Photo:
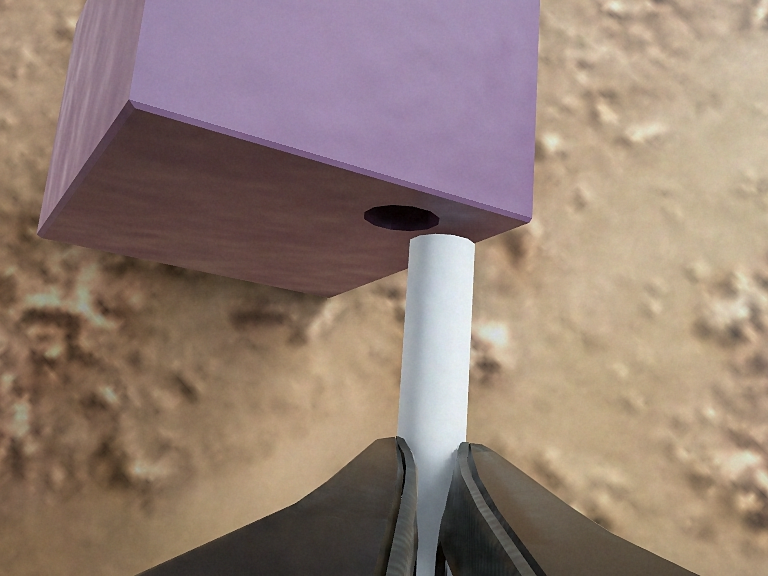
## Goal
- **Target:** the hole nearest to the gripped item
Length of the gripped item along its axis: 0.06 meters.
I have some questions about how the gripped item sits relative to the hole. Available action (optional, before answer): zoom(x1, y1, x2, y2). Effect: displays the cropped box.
zoom(230, 160, 580, 510)
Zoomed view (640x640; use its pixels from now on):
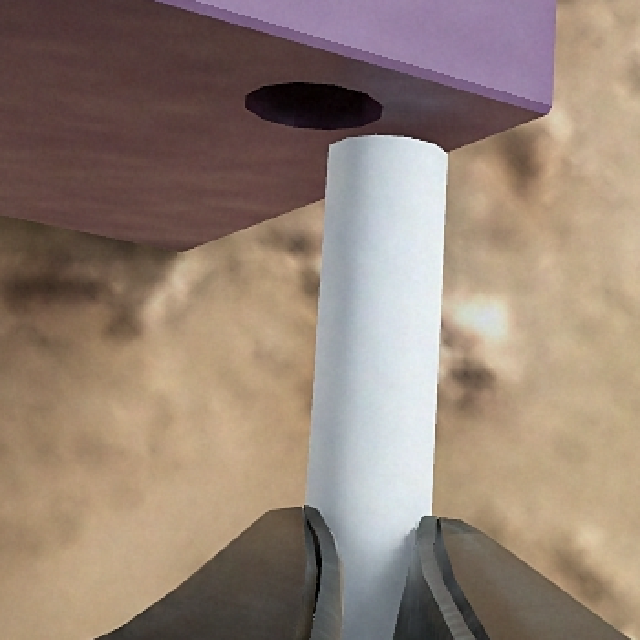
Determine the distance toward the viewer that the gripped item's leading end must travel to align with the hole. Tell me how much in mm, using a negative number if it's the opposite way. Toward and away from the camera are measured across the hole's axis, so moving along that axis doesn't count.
0
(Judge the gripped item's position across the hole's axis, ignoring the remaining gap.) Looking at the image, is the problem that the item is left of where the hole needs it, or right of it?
It's right of it.
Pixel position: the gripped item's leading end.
x=387, y=154
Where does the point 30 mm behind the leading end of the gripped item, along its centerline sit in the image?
x=361, y=622
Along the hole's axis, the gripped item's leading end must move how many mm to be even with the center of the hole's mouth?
3 mm
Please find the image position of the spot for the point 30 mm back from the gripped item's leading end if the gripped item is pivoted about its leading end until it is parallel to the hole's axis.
x=357, y=621
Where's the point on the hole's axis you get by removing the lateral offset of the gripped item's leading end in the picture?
x=310, y=147
